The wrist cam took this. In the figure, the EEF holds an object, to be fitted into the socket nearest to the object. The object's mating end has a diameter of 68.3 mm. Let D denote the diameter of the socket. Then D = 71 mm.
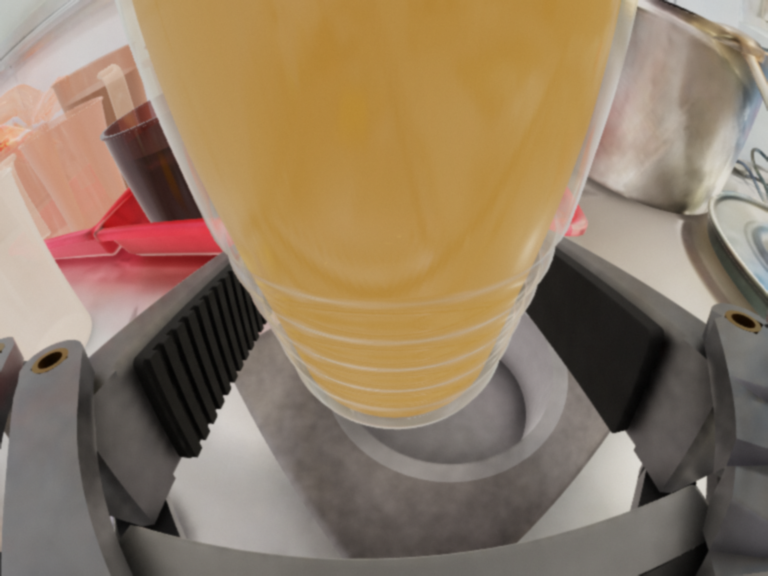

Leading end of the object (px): (396, 336)
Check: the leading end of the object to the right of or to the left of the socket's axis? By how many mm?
Left, 17.0 mm
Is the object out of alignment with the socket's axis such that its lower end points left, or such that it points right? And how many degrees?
Left, 1°
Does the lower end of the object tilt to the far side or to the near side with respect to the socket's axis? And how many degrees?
Far side, 1°
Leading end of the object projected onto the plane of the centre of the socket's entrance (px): (397, 349)
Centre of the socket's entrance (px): (448, 358)
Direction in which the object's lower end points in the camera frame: [0.05, 0.69, 0.72]
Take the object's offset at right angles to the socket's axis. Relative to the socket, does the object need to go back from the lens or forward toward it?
Forward toward the lens, 3.1 mm.
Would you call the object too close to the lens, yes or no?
No
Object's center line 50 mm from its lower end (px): (391, 199)
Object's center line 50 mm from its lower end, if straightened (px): (387, 197)
